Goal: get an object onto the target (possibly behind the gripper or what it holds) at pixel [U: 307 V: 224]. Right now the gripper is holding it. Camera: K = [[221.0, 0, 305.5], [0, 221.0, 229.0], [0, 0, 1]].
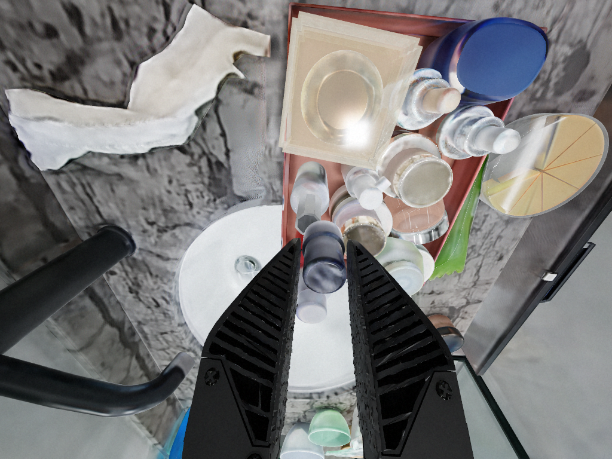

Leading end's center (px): [322, 238]
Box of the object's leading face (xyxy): [303, 220, 342, 254]
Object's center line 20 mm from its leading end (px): [323, 257]
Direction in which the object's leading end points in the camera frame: [0.05, -0.42, 0.91]
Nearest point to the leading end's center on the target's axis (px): [306, 238]
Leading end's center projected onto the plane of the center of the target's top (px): [322, 224]
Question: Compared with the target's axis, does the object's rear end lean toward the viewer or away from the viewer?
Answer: Toward
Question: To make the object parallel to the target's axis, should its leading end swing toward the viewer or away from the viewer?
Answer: Toward
